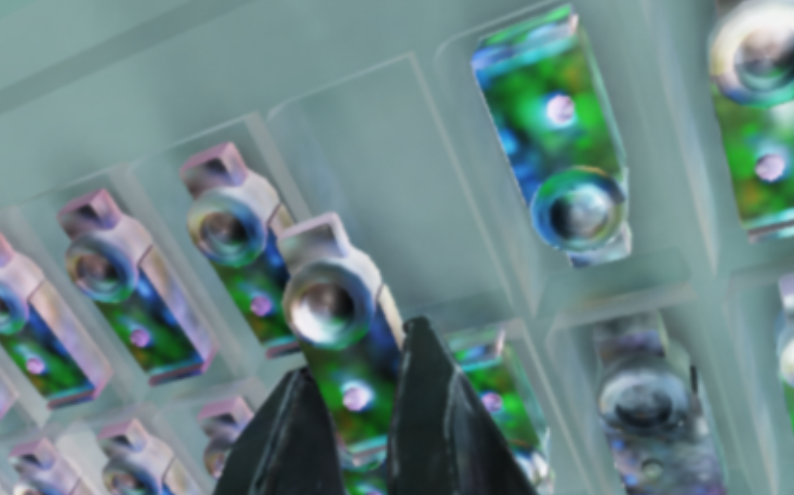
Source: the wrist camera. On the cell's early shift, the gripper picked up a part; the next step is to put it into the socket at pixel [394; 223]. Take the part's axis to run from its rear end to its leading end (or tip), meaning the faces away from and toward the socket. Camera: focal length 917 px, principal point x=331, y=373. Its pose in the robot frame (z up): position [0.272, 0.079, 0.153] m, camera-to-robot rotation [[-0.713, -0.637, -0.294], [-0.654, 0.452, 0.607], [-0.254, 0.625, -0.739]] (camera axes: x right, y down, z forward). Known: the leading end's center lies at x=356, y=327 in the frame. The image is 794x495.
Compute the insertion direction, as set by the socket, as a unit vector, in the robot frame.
[0.00, 0.00, -1.00]
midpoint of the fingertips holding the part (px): x=359, y=346
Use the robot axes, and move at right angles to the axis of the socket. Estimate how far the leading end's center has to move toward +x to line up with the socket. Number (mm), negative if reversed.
6
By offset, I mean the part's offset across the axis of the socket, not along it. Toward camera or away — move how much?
12 mm toward the camera.
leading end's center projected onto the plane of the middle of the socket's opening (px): x=370, y=292
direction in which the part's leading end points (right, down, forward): [0.17, -0.42, 0.89]
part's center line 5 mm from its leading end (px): x=351, y=342
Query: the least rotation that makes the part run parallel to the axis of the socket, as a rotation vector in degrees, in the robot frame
[-14, -7, 0]
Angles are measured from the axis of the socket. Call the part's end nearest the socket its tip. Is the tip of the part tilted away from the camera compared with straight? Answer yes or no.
yes
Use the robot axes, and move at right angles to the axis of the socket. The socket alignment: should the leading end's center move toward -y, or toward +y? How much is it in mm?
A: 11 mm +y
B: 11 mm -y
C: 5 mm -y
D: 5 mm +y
B
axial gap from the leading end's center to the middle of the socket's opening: 9 mm
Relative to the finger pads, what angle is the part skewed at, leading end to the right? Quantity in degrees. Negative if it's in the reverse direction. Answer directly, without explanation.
0
